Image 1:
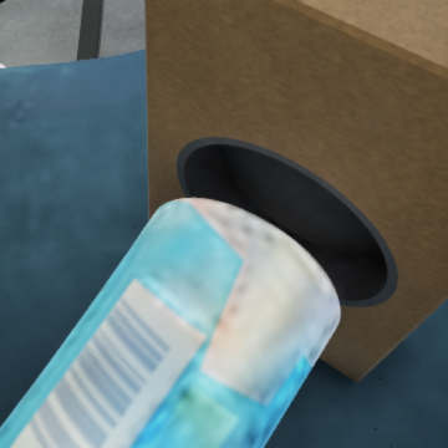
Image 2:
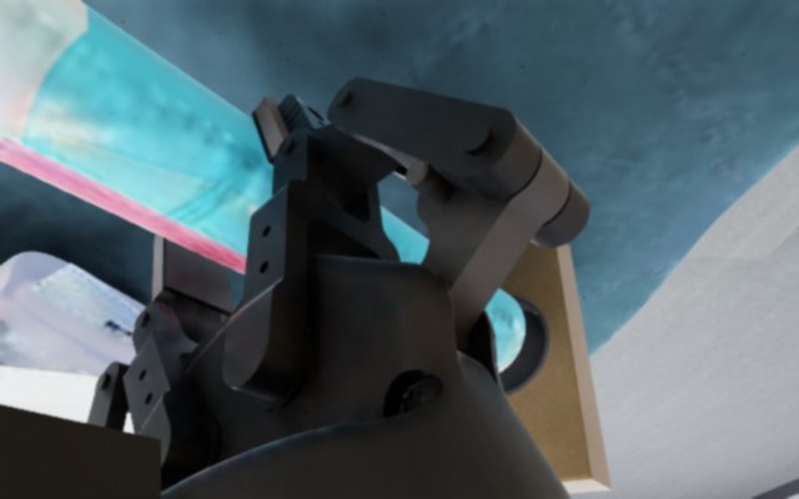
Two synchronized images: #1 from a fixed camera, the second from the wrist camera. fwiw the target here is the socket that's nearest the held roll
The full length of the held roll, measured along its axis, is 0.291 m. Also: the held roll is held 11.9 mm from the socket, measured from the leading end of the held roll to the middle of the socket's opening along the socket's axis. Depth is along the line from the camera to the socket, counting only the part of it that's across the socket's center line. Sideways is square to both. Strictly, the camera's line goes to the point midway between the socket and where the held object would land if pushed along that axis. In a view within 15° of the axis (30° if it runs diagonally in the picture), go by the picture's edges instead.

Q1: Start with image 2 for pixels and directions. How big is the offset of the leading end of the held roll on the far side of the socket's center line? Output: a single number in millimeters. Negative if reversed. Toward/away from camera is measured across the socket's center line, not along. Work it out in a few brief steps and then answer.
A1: Image 2: leading end at (484, 335), socket at (495, 344)
Image 1: leading end at (246, 262), socket at (277, 225)
Let g be the gap along the axis, d the offset away from image 2's camera, and s the offset downward in image 2
s ≈ -0.4 mm
In image 2 it looks 6.7 mm out along the axis: 0.59 g + 0.8 d = 6.7
In image 1 it looks 10.7 mm out along the axis: 0.89 g + 0.28 d - 0.36 s = 10.7
Solving: g = 12.0 mm, d = -0.5 mm
So: -0.5

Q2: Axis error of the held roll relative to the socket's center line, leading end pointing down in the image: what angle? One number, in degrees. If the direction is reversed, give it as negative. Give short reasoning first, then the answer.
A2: Leading end at (484, 335)
50 mm back along its center line: (420, 298)
If it were straight, that would be at (425, 290)
The difference has a component of 9.7 px down in the image
At about 2.35 px/mm, that's 9.7 / 2.35 = 4.1 mm
Its tail end leans asin(4.1 / 50) = 5° that way, so its leading end points up in the image
So: -5

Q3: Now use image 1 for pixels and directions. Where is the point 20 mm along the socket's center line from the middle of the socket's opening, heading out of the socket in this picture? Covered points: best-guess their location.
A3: (228, 289)

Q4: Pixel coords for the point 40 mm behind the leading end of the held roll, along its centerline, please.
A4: (150, 404)

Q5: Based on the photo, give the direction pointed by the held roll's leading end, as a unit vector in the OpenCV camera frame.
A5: [0.60, -0.73, 0.34]

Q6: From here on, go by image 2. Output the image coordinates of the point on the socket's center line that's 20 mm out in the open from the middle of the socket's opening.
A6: (475, 329)

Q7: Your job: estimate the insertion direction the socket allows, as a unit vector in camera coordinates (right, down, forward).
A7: [0.60, 0.49, 0.63]

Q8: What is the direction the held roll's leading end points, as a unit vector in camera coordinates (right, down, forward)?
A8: [0.65, 0.42, 0.63]

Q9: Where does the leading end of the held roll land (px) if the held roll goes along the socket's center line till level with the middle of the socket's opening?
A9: (496, 344)

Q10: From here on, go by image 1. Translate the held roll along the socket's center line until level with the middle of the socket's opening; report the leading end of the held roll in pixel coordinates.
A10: (274, 224)
